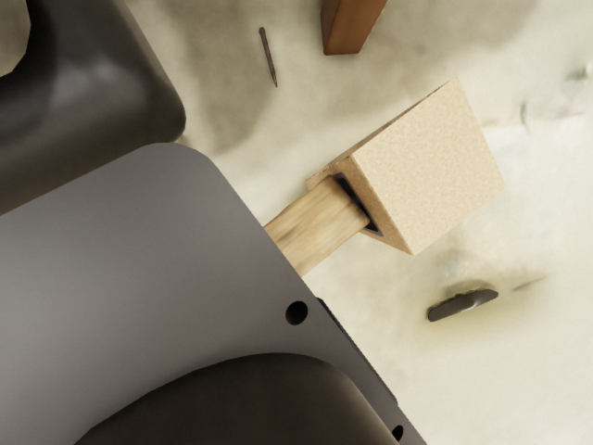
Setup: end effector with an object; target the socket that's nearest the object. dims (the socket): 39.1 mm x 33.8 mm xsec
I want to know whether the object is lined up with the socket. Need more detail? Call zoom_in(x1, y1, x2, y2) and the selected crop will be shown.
zoom_in(260, 140, 400, 280)
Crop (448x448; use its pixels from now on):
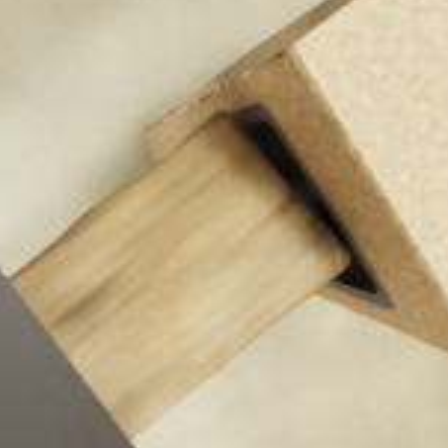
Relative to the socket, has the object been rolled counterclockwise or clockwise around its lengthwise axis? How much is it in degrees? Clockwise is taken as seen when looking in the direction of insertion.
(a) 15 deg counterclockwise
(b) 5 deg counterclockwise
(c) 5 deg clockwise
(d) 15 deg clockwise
a
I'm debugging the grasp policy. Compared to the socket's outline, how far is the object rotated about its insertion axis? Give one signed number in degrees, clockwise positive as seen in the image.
-15°
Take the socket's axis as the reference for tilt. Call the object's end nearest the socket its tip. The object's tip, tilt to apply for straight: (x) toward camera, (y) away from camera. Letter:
x
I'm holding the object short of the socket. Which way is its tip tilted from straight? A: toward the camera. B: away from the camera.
B
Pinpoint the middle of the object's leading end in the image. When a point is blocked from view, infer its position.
(270, 198)
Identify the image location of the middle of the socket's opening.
(288, 206)
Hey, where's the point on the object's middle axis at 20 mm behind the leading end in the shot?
(193, 259)
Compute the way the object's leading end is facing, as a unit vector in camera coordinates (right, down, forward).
[0.78, -0.62, 0.05]
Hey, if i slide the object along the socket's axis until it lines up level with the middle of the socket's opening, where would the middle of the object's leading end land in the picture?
(278, 191)
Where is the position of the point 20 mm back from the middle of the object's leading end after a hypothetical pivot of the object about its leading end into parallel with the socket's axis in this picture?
(190, 257)
